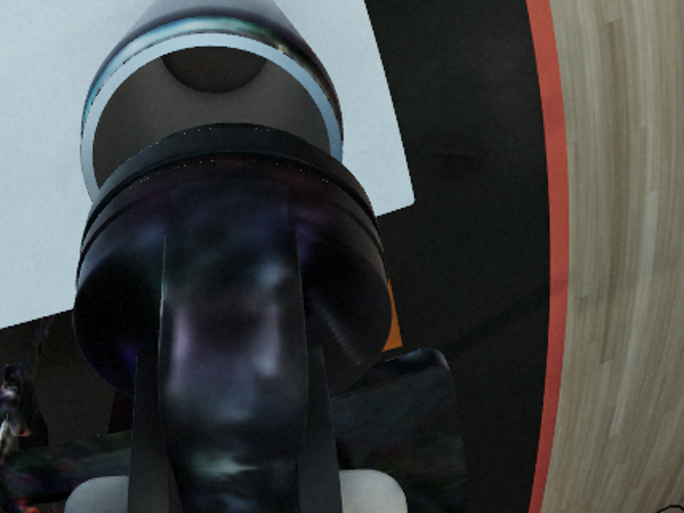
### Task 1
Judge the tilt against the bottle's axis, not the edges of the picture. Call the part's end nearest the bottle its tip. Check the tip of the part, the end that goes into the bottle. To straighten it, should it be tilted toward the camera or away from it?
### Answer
Away from it
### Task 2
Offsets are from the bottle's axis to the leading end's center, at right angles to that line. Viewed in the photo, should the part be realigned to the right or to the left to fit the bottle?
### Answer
Left
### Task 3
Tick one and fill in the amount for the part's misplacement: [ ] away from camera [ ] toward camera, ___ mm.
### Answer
Away from camera, 12.8 mm
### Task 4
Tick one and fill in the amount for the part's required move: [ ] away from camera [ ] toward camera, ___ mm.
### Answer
Toward camera, 12.8 mm
